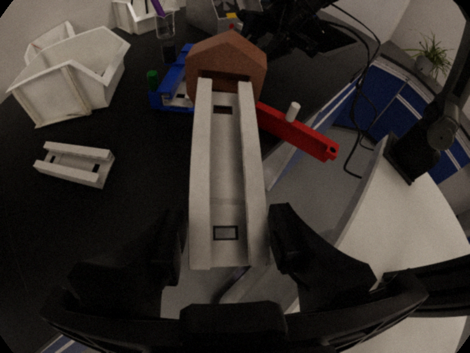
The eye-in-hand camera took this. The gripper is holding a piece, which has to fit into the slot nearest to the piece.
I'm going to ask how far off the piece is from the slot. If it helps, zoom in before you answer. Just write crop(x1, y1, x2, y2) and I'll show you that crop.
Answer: crop(80, 20, 350, 290)
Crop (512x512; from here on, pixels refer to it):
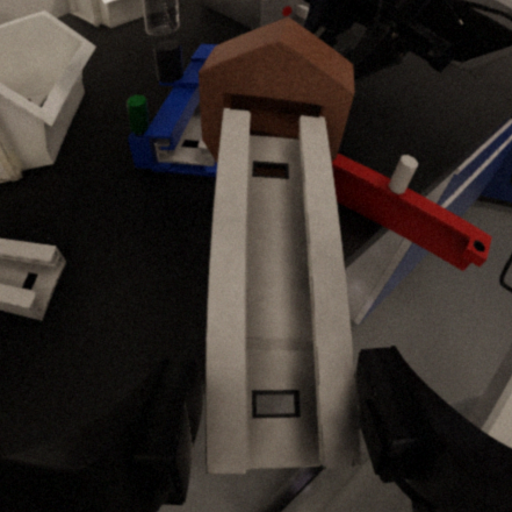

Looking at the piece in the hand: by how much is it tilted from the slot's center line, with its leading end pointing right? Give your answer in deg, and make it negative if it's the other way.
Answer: -9.3

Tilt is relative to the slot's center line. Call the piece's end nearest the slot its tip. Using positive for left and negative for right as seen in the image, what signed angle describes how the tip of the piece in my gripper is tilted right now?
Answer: 9.3°

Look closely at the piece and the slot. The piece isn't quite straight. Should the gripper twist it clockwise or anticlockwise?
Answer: anticlockwise

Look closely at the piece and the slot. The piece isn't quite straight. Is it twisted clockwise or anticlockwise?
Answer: clockwise

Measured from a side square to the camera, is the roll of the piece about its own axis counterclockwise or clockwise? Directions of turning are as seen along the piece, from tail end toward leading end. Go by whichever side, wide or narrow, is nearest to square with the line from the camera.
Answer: Clockwise

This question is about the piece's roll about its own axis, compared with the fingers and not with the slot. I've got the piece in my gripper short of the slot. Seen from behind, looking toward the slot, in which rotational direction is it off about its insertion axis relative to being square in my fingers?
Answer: Clockwise

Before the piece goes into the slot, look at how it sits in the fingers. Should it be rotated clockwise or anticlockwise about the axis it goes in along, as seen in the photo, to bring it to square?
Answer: It should be rotated anticlockwise.

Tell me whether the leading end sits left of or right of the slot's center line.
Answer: Right

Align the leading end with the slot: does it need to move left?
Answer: Yes

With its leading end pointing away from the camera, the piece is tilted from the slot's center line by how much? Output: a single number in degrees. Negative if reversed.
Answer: -4.5

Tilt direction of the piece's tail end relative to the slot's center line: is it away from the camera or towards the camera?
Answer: Away

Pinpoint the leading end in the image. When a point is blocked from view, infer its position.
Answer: (272, 126)

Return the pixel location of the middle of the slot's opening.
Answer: (271, 115)

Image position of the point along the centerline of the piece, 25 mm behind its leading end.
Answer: (272, 163)

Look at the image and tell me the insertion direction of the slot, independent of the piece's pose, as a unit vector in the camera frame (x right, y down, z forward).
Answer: [0.10, -0.88, 0.47]

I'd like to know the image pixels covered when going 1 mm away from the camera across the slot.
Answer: 1.6

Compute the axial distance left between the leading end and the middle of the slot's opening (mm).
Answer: 9.3

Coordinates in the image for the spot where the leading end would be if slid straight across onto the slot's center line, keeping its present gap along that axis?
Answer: (269, 126)

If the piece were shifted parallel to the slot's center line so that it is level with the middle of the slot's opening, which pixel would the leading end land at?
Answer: (274, 116)

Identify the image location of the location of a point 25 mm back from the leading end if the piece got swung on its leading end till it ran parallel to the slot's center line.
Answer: (264, 158)

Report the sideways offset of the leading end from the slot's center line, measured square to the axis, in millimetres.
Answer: 1.5
